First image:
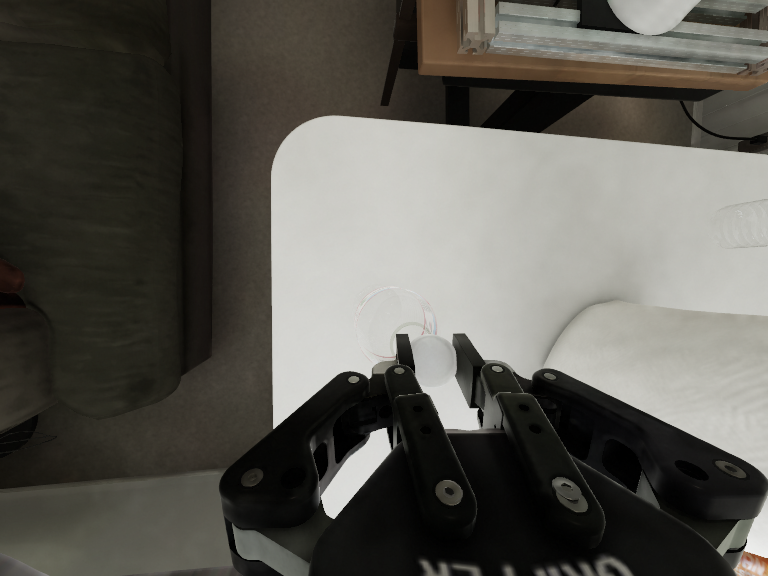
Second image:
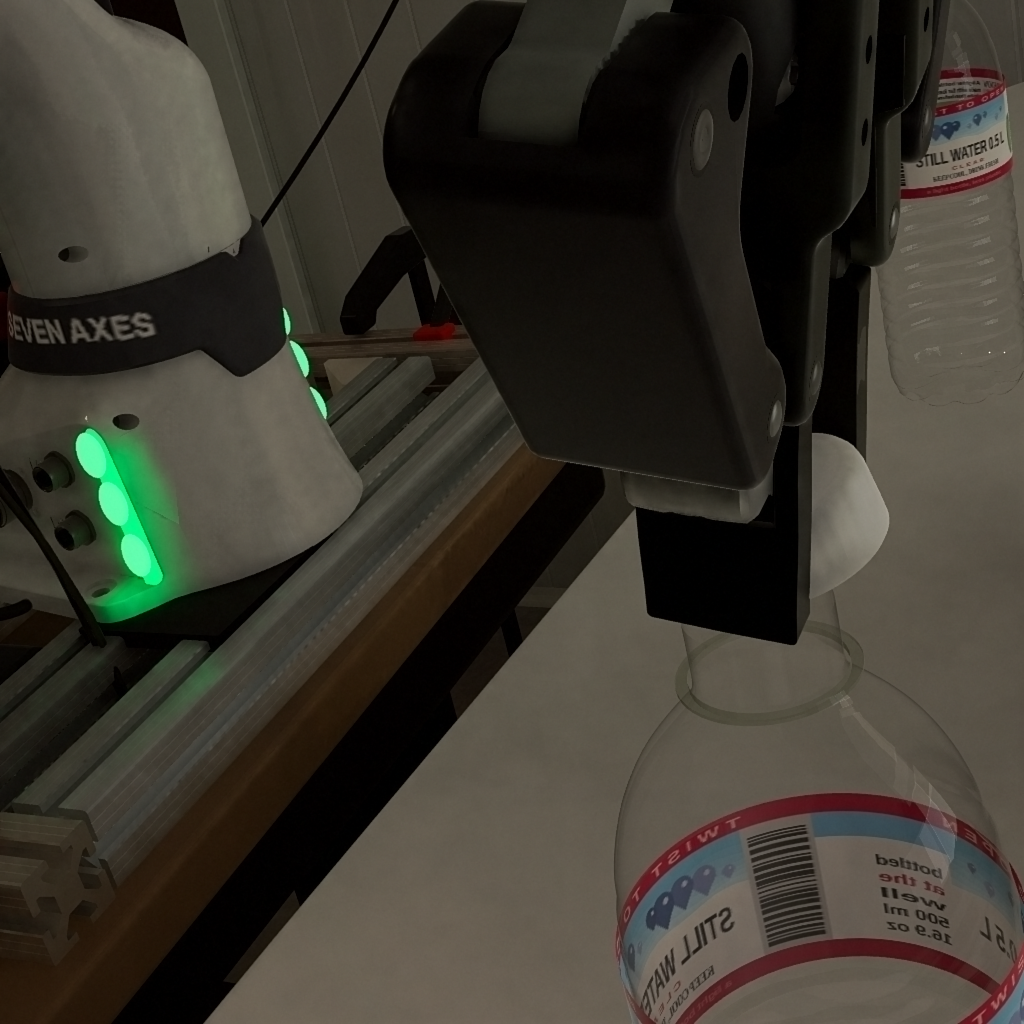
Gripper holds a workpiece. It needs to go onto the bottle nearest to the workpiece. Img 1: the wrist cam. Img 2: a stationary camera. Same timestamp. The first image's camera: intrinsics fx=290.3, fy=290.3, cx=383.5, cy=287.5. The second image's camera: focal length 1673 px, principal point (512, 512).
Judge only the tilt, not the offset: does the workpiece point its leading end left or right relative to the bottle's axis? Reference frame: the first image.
Right
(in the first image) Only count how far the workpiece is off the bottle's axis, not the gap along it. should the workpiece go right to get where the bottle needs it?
no
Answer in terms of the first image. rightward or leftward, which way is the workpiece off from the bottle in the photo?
rightward
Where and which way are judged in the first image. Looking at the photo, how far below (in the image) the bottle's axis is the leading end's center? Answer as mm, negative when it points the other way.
+4.8
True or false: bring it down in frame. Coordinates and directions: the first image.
False
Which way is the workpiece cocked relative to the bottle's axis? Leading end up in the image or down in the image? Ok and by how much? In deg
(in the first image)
Down, 10°
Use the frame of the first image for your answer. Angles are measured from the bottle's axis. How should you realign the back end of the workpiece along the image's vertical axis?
Tilt it down
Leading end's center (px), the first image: (429, 359)
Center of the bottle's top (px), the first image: (416, 348)
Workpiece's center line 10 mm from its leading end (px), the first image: (432, 361)
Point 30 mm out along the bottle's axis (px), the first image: (432, 364)
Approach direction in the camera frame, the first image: [-0.14, -0.05, 0.99]
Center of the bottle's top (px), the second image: (756, 607)
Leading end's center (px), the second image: (795, 550)
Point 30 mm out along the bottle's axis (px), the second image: (721, 418)
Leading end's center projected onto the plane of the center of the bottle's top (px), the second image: (801, 586)
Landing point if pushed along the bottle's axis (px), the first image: (426, 356)
